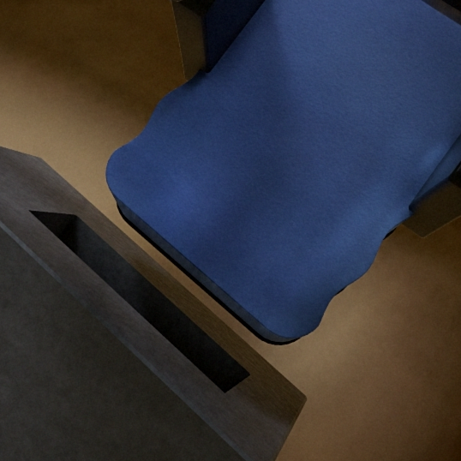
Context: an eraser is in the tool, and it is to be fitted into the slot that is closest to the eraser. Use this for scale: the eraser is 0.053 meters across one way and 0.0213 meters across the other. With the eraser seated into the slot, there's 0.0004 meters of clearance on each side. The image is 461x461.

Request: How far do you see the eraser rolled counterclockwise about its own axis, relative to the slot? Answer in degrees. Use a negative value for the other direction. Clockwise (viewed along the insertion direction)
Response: +5.2
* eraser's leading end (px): (189, 272)
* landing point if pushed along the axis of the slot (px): (160, 308)
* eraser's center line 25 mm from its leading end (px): (269, 183)

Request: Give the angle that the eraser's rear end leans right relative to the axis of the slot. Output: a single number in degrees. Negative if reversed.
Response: +2.9

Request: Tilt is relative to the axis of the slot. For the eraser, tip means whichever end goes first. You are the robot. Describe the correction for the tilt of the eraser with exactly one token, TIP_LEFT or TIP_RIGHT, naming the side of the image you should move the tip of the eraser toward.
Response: TIP_RIGHT
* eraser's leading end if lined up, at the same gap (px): (171, 258)

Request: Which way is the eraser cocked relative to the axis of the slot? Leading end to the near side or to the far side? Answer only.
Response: near side

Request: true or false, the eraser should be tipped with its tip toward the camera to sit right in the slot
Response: false
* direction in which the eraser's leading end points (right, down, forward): [-0.66, 0.74, -0.12]
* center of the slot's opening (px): (142, 294)

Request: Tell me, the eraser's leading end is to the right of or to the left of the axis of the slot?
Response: right

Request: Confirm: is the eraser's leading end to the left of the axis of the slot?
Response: no
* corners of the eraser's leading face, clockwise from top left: (98, 186), (282, 347), (271, 350), (113, 212)
